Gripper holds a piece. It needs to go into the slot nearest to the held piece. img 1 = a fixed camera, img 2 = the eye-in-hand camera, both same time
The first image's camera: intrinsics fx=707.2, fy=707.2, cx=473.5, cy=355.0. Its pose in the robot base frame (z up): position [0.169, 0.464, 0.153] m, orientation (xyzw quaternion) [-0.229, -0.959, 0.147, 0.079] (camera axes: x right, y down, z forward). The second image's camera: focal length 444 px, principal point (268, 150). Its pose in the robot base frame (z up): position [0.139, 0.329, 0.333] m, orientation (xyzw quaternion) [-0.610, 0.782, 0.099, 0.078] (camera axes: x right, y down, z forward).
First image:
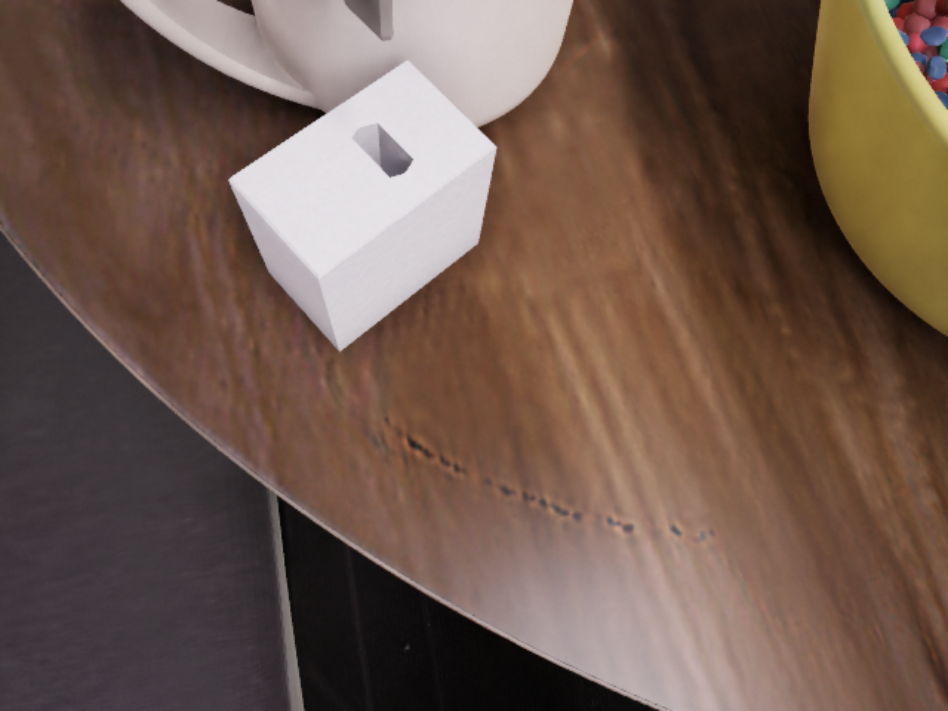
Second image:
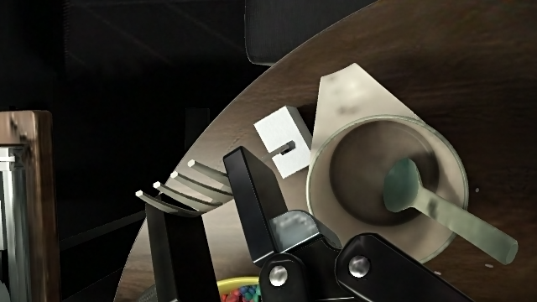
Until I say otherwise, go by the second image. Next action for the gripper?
Tilt the piece's back end 2° to the left and 3° toward the top of the picture, pivoting on its leading end. Move the piece 2.7 mm to the left. Then guide it straight in.
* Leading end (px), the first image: (369, 21)
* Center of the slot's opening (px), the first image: (383, 149)
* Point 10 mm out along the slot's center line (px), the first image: (380, 114)
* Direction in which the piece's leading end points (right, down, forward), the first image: [-0.12, 0.36, 0.92]
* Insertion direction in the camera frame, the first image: [-0.08, 0.32, 0.94]
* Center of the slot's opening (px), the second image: (287, 147)
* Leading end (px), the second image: (282, 149)
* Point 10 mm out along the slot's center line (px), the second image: (284, 148)
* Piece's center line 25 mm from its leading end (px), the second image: (274, 154)
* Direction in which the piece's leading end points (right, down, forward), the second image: [0.20, -0.11, 0.97]
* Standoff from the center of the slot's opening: 28.4 mm
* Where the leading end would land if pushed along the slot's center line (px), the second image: (291, 147)
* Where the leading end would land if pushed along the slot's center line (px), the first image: (377, 137)
